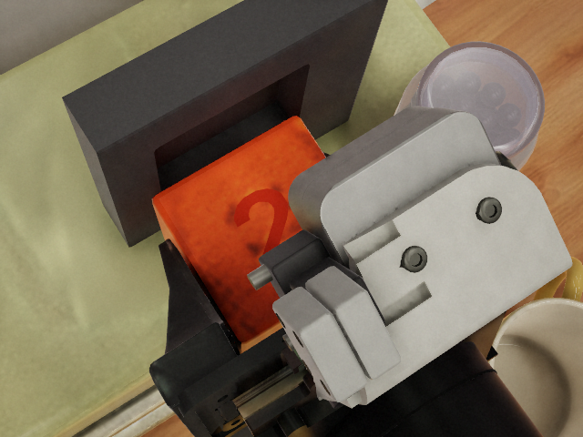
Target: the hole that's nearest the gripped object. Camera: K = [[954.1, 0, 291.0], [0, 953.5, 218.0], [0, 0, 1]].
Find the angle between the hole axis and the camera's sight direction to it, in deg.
72°
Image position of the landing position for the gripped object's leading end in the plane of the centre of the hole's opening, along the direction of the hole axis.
[214, 160]
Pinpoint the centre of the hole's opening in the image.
[232, 139]
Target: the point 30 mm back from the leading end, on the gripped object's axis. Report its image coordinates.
[265, 241]
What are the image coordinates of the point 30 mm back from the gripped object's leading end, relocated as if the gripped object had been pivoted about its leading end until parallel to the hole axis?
[266, 240]
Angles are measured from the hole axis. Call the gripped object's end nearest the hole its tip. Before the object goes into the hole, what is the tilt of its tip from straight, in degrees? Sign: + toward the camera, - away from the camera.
+2°
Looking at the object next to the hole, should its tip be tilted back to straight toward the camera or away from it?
Its tip should be tilted back away from the camera.
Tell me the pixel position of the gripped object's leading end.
[224, 176]
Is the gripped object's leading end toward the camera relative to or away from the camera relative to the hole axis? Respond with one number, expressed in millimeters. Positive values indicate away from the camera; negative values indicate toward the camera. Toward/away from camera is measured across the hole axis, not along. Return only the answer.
9.1
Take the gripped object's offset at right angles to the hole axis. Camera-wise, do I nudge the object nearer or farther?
nearer
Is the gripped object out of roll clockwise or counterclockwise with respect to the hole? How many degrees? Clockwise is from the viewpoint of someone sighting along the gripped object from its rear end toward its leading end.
counterclockwise, 2°
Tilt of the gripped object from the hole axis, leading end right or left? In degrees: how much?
right, 1°
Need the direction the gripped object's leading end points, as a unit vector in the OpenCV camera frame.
[-0.53, -0.83, 0.17]
